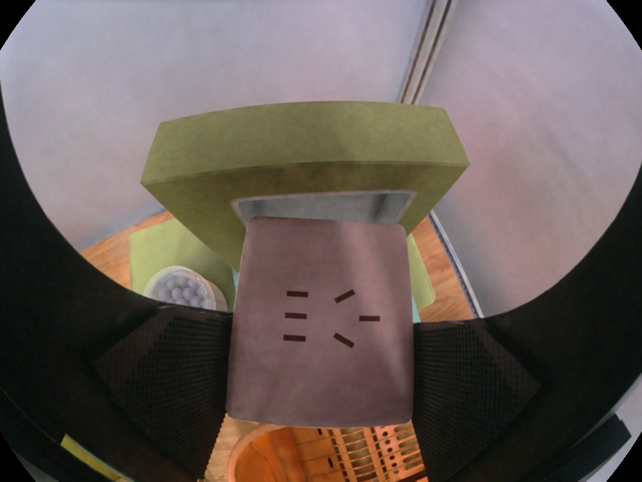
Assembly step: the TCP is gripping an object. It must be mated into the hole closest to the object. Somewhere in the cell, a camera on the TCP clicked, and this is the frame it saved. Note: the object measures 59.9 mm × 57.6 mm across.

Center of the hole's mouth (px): x=323, y=229
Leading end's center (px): x=324, y=248
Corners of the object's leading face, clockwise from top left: x=249, y=213, x=405, y=222, x=372, y=270, x=270, y=265
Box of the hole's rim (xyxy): [235, 192, 412, 253]
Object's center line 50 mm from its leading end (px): x=319, y=360
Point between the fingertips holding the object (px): x=321, y=319
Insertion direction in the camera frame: [-0.08, -0.94, 0.34]
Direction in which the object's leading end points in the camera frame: [0.04, -0.90, 0.43]
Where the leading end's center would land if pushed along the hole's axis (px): x=323, y=232
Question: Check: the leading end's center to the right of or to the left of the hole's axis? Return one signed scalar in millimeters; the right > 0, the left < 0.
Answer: 0
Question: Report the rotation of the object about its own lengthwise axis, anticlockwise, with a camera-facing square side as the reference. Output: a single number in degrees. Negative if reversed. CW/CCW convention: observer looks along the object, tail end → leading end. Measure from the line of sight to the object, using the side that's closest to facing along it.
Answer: -2
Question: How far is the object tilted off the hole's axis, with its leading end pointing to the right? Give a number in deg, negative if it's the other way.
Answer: +6
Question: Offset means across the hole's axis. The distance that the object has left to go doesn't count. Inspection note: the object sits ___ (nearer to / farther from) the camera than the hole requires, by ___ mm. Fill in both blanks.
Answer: Farther from, 4 mm
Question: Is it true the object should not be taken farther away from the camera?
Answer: Yes
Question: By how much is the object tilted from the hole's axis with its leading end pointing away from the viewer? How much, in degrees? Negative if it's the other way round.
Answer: +6
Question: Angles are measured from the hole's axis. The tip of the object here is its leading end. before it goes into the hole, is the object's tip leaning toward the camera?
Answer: no
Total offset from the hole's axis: 4 mm
